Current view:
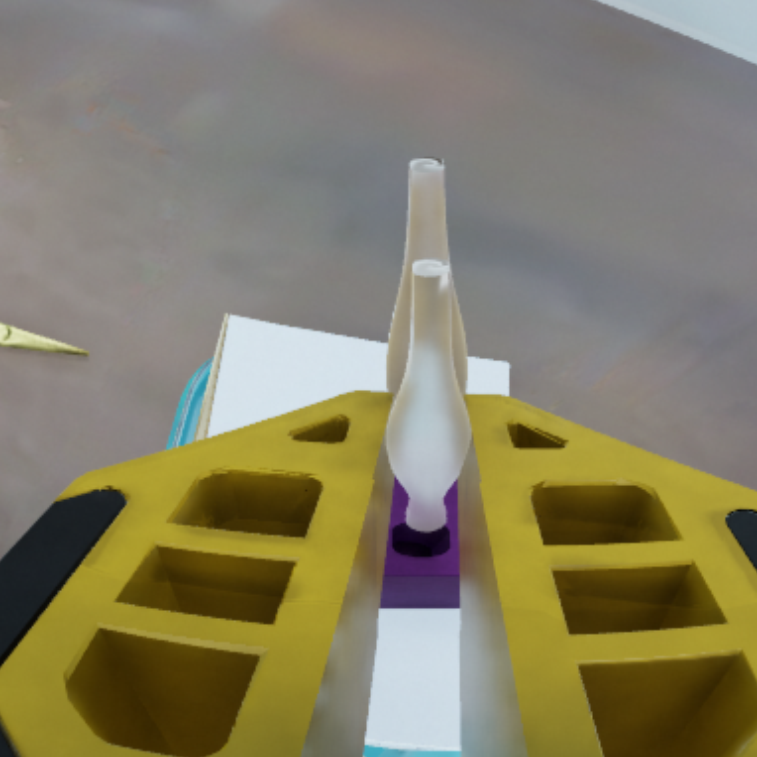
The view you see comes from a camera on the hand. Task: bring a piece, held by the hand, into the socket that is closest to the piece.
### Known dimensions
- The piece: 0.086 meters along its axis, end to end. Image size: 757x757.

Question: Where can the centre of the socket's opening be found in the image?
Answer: (421,539)
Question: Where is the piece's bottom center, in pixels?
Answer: (426,525)
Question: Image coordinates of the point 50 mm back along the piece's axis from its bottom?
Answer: (427,412)
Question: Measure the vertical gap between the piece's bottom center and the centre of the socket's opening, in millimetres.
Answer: 3 mm
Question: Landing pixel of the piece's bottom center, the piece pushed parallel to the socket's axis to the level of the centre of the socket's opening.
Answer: (422,529)
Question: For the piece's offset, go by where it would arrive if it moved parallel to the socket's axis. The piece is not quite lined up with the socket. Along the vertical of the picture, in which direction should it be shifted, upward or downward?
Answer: Downward
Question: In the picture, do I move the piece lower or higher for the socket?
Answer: Move it lower in the picture.
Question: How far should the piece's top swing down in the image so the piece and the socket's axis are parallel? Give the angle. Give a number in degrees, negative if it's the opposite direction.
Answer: -0.6
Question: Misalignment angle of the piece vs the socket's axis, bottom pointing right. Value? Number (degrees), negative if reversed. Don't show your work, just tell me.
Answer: 10.7
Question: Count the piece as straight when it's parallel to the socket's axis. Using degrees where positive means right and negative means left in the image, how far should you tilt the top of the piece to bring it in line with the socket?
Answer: 10.7°
